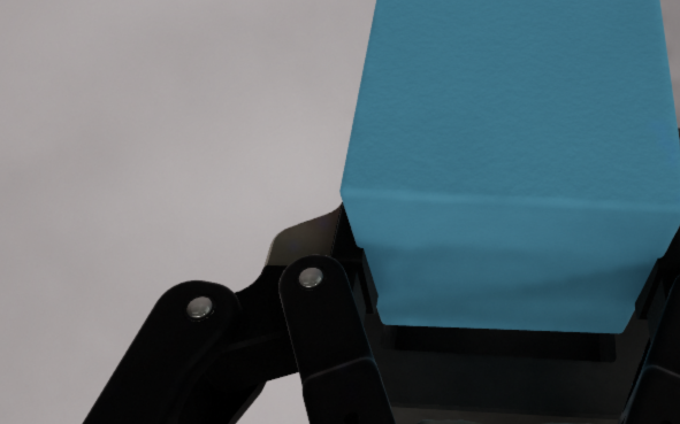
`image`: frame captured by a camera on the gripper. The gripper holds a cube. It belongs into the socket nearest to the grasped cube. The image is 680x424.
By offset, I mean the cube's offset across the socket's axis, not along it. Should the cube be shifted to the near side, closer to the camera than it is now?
No
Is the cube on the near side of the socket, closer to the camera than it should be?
Yes
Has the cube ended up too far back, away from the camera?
No
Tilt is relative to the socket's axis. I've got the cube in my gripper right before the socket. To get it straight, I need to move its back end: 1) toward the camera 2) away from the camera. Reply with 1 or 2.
2
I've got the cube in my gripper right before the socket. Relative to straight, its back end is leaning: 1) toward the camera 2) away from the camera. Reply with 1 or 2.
1
